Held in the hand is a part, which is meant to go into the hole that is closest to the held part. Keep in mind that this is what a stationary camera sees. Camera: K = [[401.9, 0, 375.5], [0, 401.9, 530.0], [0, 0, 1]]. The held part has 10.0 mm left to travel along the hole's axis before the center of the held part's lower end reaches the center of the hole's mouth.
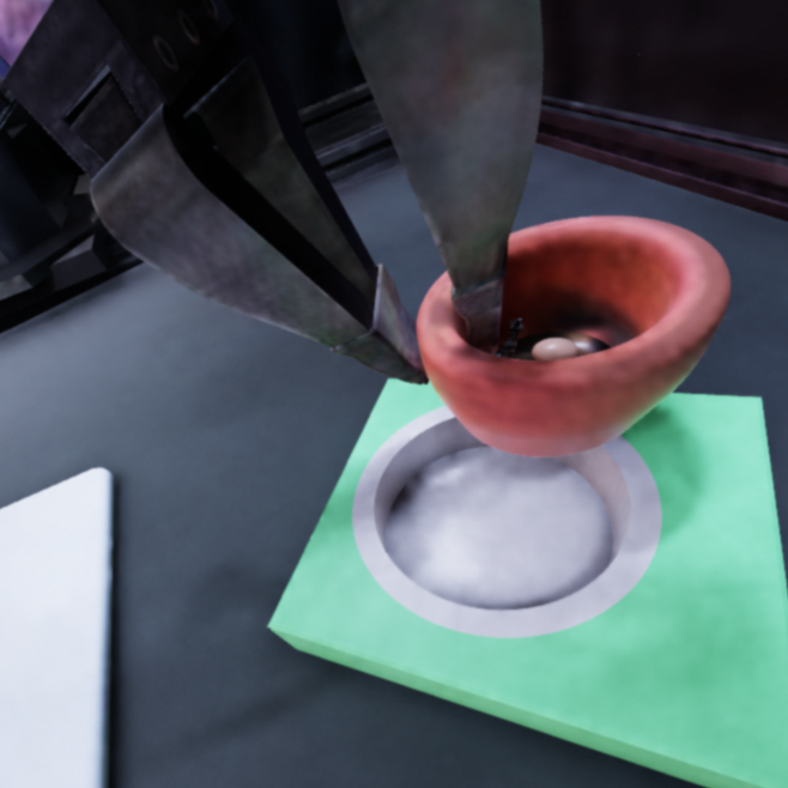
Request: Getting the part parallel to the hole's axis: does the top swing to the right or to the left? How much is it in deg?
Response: right, 3°
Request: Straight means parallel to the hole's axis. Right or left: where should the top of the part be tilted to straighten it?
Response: right
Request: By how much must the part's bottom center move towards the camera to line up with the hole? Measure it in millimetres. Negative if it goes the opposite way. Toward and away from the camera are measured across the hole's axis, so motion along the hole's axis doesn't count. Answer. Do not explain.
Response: 33
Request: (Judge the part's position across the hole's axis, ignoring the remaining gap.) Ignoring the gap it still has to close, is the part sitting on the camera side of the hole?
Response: No
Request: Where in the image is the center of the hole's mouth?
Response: [492, 494]
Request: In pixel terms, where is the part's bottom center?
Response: [545, 392]
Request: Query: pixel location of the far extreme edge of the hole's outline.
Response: [504, 409]
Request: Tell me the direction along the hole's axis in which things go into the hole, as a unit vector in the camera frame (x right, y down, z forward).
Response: [0.21, 0.53, 0.82]
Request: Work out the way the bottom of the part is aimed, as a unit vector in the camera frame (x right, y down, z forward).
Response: [0.26, 0.51, 0.82]
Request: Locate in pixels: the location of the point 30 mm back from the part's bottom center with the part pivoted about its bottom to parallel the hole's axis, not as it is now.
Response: [561, 293]
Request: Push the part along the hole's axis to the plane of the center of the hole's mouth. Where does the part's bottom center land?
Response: [540, 417]
